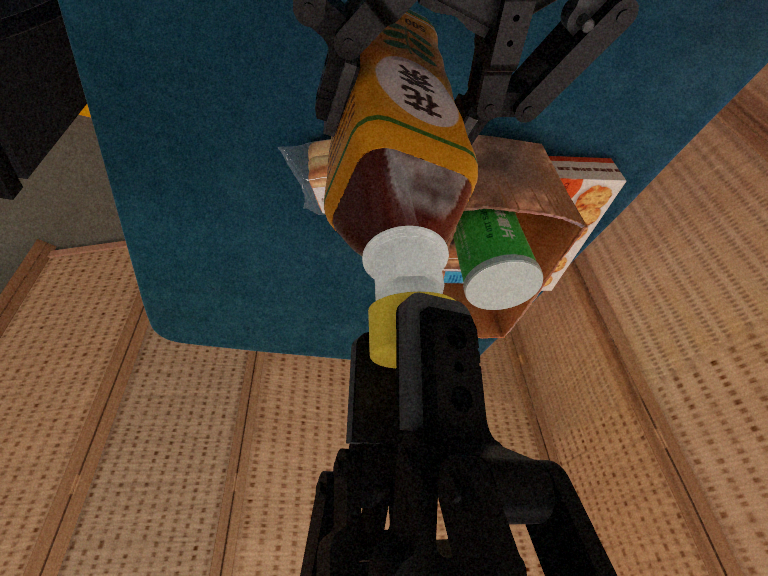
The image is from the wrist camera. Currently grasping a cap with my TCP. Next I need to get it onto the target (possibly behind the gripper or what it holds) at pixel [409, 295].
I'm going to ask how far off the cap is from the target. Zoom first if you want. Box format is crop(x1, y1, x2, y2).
crop(370, 210, 510, 350)
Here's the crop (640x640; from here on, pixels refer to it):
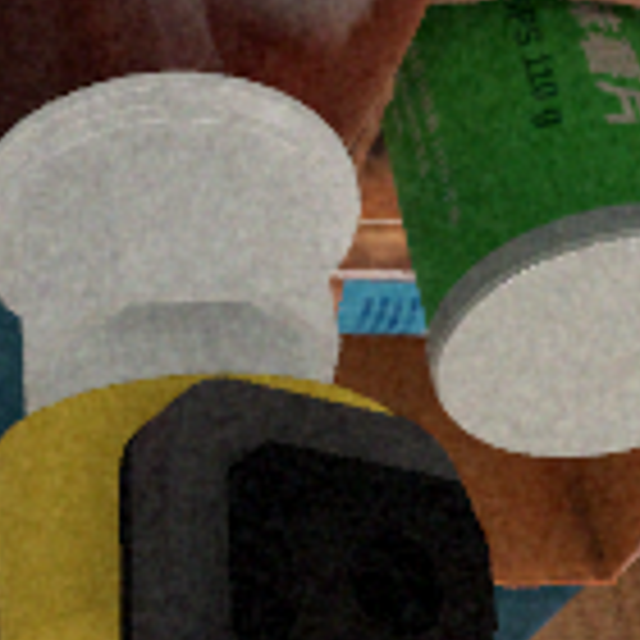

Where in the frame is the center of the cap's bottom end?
[197, 455]

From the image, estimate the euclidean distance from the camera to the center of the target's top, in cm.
14.3 cm

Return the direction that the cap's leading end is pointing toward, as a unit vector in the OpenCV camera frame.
[-0.03, -0.91, 0.42]

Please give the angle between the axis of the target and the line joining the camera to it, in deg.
54

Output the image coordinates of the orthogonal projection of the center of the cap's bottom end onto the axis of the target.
[188, 455]

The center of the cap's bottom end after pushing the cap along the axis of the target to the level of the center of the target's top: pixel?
[189, 388]

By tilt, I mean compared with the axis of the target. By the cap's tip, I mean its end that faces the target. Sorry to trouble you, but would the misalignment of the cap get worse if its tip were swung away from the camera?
No

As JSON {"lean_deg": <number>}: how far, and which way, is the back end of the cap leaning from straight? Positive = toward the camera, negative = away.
{"lean_deg": -13}
